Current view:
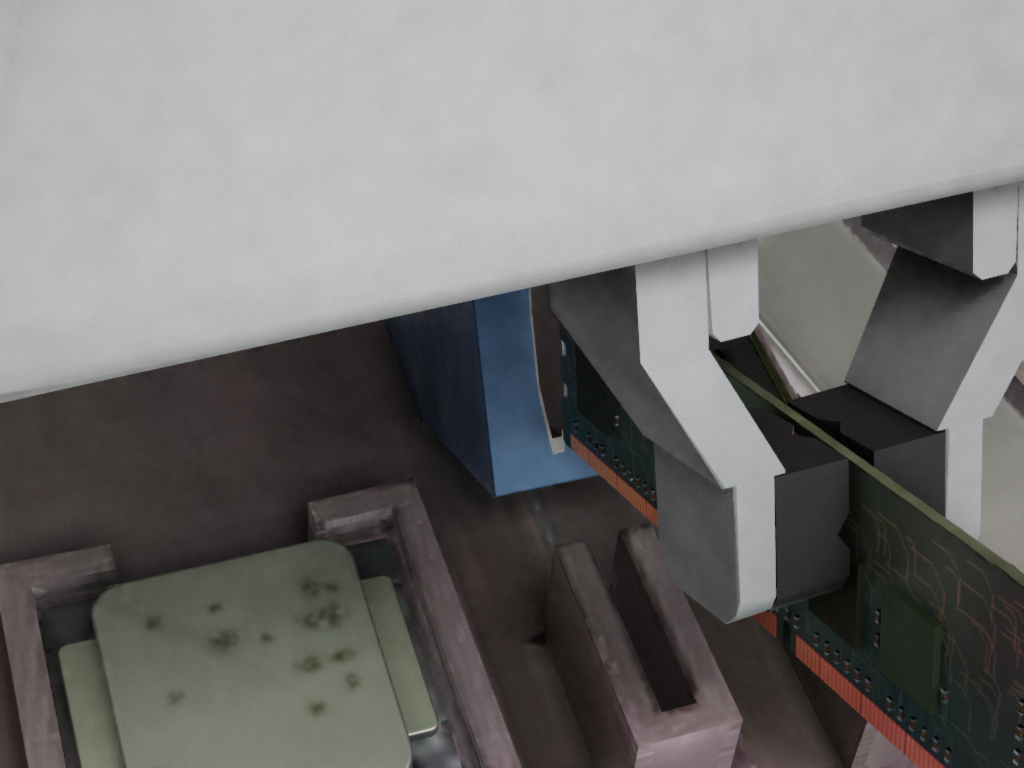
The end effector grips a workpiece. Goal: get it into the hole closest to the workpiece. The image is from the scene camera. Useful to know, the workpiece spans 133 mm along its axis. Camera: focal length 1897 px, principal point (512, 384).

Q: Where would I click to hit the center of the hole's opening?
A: (547, 336)
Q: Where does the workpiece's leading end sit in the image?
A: (563, 346)
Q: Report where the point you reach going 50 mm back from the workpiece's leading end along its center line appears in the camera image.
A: (744, 493)
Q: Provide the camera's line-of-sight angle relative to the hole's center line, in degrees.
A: 24°
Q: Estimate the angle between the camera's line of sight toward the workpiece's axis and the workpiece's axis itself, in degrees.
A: 35°
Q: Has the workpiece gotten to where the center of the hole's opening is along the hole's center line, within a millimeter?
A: no
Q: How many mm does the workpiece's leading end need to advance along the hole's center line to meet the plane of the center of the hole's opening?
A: 5.6 mm
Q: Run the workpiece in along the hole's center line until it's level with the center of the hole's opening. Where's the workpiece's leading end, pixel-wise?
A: (551, 337)
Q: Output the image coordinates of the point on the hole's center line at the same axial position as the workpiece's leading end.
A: (560, 345)
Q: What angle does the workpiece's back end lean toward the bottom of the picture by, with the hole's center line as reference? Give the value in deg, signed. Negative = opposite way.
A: 8
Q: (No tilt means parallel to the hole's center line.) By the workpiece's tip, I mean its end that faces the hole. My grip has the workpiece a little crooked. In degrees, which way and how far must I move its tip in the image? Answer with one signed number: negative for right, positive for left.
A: -7°
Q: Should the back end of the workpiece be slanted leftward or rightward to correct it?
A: It should be slanted leftward.
